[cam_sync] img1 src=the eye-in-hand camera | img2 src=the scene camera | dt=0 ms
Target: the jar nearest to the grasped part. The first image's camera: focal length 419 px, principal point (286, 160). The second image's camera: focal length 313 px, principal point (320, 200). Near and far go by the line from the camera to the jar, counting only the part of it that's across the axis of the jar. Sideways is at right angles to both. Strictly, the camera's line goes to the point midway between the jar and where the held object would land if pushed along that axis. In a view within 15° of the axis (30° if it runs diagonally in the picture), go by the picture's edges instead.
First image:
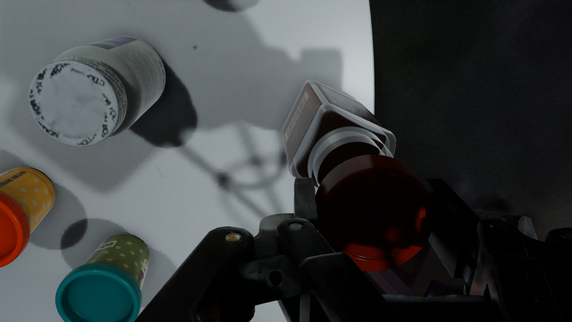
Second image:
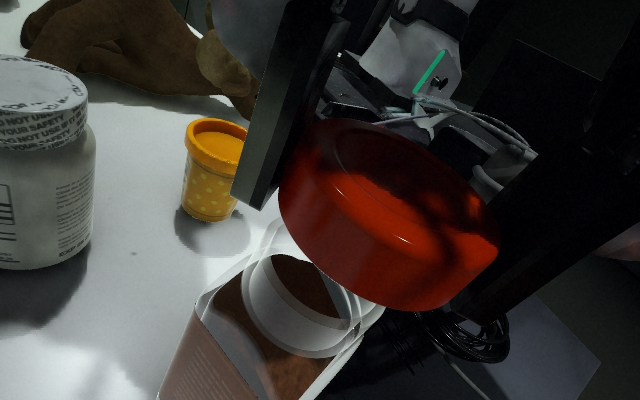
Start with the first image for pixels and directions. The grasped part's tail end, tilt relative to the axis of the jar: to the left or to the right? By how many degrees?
Left, 3°

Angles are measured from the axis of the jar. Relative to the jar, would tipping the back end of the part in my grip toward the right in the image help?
Yes

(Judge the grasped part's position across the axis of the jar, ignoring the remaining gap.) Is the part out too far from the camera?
Yes

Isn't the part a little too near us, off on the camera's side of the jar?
No
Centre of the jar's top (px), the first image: (354, 177)
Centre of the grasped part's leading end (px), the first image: (368, 206)
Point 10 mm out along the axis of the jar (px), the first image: (359, 186)
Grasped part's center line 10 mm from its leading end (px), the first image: (373, 218)
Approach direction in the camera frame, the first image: [-0.06, -0.34, 0.94]
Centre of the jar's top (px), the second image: (327, 261)
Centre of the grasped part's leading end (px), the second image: (371, 221)
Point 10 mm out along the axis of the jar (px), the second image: (345, 237)
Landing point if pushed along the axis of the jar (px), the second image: (330, 275)
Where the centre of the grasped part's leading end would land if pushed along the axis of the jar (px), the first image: (357, 185)
